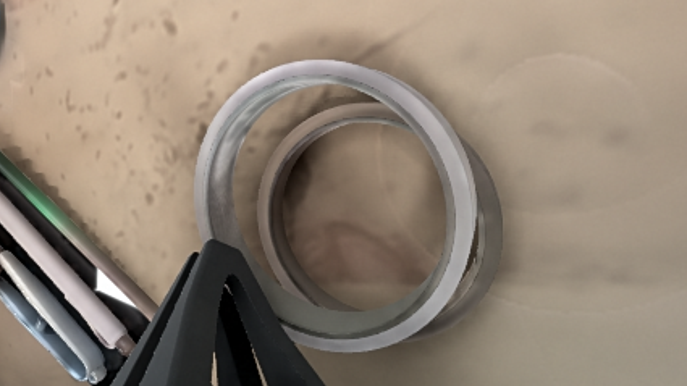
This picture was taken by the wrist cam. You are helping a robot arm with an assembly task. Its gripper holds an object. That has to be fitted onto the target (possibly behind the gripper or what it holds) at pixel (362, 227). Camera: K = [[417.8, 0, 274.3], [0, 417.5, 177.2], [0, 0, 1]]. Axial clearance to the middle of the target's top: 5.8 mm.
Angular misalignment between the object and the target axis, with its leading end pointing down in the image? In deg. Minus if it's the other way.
0.7
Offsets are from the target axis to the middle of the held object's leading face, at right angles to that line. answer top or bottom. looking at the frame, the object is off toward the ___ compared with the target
top
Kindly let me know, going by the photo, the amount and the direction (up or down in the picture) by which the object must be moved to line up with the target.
Down, 9 mm
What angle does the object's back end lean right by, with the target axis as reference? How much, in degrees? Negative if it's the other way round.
-0.2
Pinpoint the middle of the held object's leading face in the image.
[328, 201]
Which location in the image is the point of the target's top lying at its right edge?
[503, 247]
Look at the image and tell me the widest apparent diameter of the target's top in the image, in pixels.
257 px
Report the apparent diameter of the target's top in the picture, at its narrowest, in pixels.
230 px
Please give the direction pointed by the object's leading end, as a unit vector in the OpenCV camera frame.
[0.48, -0.15, 0.87]
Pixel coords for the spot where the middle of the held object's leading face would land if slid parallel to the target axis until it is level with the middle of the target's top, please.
[334, 198]
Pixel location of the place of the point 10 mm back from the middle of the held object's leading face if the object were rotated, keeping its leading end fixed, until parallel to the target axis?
[317, 208]
